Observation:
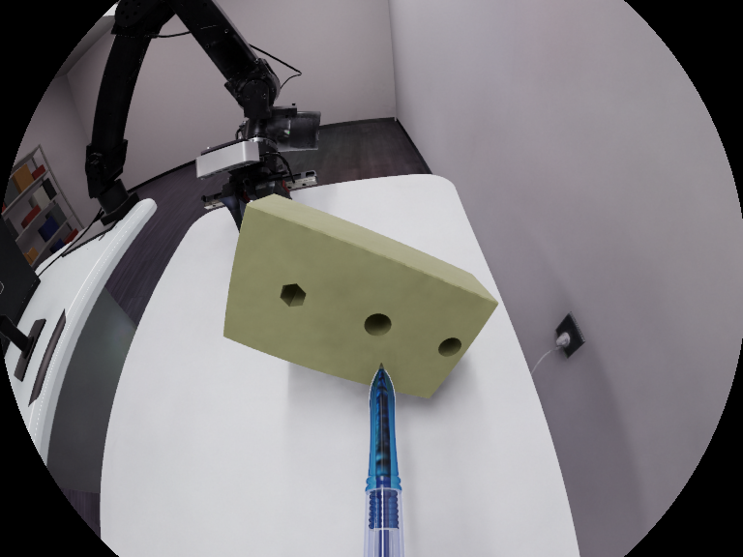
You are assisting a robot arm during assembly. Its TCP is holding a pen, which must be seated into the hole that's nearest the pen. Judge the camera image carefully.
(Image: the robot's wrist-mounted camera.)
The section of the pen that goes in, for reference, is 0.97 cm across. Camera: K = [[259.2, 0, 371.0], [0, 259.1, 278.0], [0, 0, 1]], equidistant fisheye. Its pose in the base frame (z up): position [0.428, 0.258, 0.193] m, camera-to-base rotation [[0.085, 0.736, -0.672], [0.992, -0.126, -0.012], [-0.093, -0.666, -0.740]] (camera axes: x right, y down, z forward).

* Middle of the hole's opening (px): (377, 325)
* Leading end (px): (381, 363)
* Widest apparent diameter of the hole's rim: 27 px
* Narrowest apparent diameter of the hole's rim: 22 px
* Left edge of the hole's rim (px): (364, 326)
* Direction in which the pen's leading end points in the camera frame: [0.01, -0.42, 0.91]
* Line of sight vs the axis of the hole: 35 deg
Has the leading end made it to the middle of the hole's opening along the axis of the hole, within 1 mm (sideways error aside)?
No
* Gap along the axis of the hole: 18.8 mm
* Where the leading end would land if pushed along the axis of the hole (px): (378, 336)
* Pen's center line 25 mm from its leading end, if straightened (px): (386, 409)
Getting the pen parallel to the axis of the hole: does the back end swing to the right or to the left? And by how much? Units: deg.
3 deg right
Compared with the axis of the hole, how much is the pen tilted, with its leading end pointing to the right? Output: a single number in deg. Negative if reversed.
3
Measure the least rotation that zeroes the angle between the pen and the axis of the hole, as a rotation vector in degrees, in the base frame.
[-1, 0, 3]
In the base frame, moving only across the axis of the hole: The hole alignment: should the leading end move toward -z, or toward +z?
+z
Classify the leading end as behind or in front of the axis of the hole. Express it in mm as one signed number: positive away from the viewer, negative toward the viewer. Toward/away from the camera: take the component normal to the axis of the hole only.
6.8
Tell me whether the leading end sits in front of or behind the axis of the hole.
Behind
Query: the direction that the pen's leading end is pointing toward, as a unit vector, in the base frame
[-0.92, 0.06, -0.39]
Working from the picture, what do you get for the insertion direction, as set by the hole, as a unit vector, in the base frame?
[-0.92, 0.00, -0.40]
